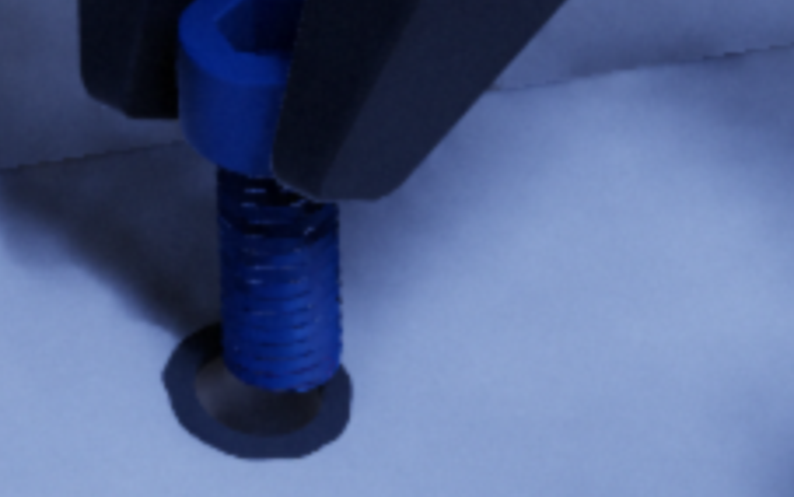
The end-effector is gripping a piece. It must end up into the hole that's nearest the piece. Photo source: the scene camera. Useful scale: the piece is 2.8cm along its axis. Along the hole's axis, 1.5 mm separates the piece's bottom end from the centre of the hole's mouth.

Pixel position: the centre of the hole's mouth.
(259, 389)

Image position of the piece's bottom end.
(282, 359)

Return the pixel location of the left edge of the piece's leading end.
(223, 356)

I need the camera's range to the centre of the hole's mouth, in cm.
64.2 cm

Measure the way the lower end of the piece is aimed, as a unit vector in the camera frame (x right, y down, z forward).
[0.02, 0.79, 0.62]

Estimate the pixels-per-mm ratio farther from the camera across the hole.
10.6

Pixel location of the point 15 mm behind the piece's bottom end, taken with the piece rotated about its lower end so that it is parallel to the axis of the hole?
(313, 202)

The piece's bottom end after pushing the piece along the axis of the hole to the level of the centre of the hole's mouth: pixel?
(279, 374)

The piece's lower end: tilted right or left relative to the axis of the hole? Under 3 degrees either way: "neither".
right

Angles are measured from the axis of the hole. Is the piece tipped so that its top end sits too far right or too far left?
left

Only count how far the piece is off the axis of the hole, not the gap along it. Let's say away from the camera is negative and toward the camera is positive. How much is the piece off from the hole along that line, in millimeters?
-1.7 mm

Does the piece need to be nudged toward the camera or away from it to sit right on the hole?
Toward it

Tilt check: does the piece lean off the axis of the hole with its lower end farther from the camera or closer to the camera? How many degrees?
5.4 degrees closer

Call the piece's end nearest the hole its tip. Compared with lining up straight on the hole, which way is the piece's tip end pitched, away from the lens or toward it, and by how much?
Toward the lens, 5.4°
